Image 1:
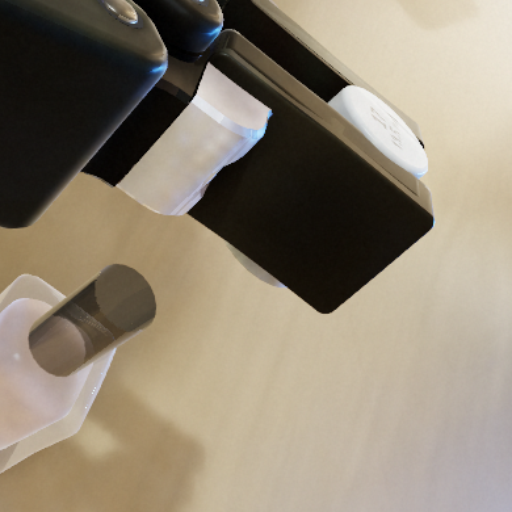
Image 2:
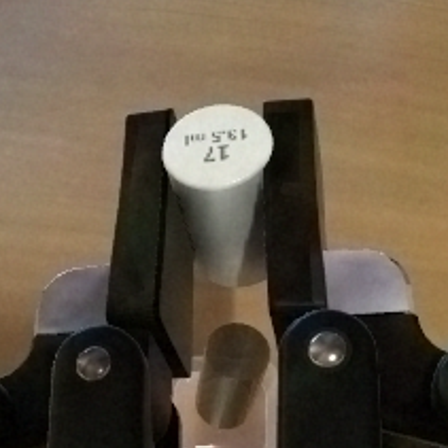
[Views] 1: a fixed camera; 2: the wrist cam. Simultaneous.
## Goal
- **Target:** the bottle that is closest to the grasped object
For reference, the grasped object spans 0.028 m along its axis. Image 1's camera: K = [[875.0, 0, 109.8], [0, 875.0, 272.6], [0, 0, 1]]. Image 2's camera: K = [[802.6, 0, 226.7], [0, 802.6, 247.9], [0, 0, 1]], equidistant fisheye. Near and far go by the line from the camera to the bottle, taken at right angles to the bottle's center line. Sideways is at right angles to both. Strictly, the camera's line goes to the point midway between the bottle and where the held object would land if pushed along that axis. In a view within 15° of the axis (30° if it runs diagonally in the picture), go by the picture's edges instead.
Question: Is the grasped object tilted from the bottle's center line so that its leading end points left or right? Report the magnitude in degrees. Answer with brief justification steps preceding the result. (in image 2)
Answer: Leading end at (240, 245)
20 mm back along its center line: (223, 174)
If it were straight, that would be at (256, 171)
The difference has a component of 31.3 px left
At about 6.46 px/mm, that's 31.3 / 6.46 = 4.8 mm
Its back end leans asin(4.8 / 20) = 14° that way, so its leading end points right
So: Right, 14°

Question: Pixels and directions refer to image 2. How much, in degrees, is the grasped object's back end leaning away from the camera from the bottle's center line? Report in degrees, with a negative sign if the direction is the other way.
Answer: -5

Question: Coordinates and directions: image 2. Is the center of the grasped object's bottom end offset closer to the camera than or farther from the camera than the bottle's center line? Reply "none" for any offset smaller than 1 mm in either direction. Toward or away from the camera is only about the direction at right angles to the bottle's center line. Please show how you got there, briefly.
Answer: Image 2: leading end at (240, 245), bottle at (238, 351)
Image 1: leading end at (256, 244), bottle at (126, 297)
Let g be the gap along the axis, d the offset away from image 2's camera, and s the offset to the right in image 2
s ≈ -4.2 mm
In image 2 it looks 17.9 mm out along the axis: 0.48 g + 0.88 d + 0.02 s = 17.9
In image 1 it looks 21.7 mm out along the axis: 0.67 g + 0.14 d - 0.73 s = 21.7
Solving: g = 26.6 mm, d = 5.9 mm
So: Farther

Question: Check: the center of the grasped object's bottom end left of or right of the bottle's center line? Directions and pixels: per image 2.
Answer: Left
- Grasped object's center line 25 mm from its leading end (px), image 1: (375, 138)
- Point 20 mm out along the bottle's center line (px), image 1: (194, 249)
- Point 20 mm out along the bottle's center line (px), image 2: (252, 299)
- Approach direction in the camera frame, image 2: [-0.11, 0.57, 0.81]
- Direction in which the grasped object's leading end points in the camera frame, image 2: [0.14, 0.55, 0.82]
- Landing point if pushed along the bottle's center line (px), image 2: (223, 321)
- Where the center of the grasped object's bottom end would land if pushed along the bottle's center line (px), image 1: (159, 307)

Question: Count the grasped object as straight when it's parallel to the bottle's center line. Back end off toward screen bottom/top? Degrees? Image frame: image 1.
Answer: Toward screen top, 8°
